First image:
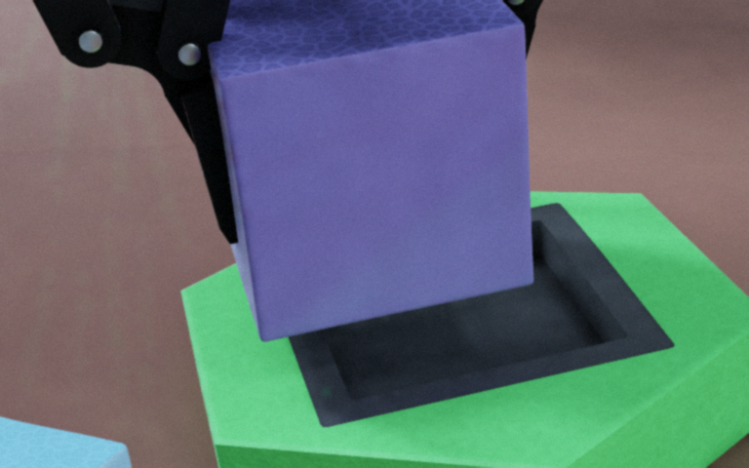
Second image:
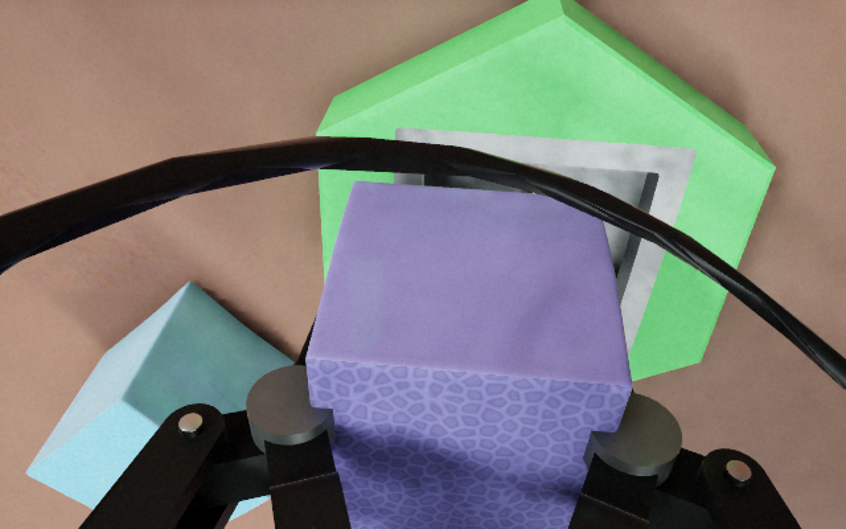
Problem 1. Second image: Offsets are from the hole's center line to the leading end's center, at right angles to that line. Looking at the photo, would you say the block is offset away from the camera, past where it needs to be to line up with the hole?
No
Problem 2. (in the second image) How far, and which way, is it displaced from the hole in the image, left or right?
17.2 mm left
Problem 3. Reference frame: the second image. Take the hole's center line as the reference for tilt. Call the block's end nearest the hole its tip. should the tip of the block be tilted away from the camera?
yes
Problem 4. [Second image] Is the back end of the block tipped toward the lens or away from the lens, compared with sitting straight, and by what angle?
Away from the lens, 4°
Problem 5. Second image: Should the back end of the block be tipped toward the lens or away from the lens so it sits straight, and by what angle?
Toward the lens, 4°
